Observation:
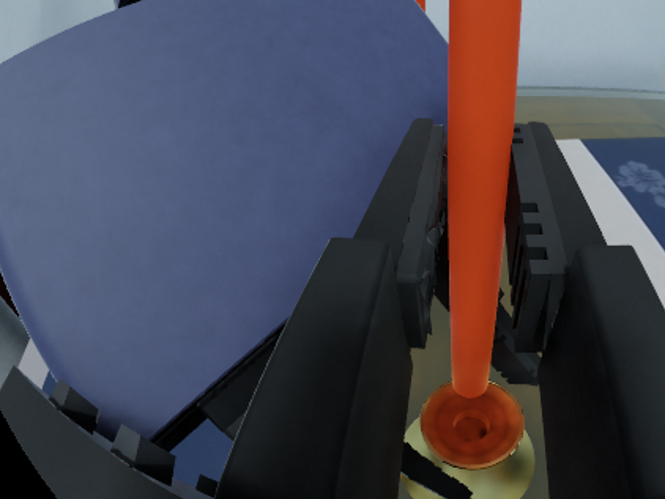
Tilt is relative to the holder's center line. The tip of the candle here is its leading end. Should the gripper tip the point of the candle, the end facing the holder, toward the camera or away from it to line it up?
Away from it
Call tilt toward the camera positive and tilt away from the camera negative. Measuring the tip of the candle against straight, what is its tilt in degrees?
+3°
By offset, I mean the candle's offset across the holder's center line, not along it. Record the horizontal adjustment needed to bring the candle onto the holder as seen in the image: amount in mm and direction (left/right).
2.0 mm right
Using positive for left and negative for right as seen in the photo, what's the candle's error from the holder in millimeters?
+2.0 mm
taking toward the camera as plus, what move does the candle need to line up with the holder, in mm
+10.6 mm
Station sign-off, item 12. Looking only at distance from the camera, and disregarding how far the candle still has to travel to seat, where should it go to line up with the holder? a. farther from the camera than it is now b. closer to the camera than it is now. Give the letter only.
b
